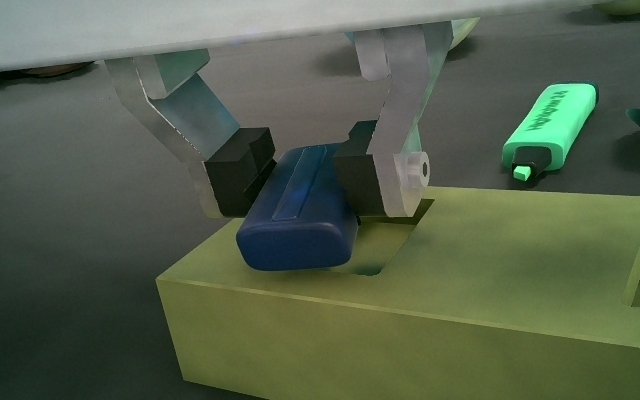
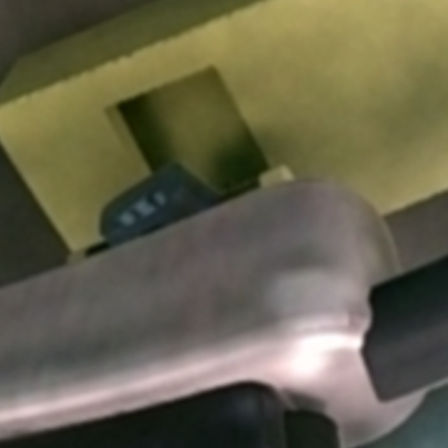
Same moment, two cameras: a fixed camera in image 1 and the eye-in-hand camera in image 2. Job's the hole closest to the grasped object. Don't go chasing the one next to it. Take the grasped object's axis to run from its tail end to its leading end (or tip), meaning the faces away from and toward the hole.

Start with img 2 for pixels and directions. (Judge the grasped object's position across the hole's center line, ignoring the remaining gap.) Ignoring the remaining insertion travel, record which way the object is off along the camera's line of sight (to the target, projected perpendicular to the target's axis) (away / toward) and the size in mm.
Away, 12 mm

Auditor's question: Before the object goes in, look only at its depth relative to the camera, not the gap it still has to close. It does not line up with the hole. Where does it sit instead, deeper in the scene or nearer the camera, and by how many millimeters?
Deeper in the scene, 12 mm

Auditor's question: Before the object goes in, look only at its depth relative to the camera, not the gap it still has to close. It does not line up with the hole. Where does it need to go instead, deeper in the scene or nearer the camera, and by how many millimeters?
Nearer the camera, 12 mm

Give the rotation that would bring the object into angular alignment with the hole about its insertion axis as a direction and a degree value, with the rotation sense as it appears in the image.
clockwise 15.2 deg

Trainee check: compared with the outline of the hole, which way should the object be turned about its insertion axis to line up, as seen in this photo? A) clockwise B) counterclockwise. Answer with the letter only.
A

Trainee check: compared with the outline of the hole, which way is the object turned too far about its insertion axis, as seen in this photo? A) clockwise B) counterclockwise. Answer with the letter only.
B

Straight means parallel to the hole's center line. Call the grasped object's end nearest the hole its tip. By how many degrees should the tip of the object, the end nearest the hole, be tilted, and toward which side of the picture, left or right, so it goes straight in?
4.2° to the right

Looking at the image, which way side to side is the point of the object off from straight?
Left

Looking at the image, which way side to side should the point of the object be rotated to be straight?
Right

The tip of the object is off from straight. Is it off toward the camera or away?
toward

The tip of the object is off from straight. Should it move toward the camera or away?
away
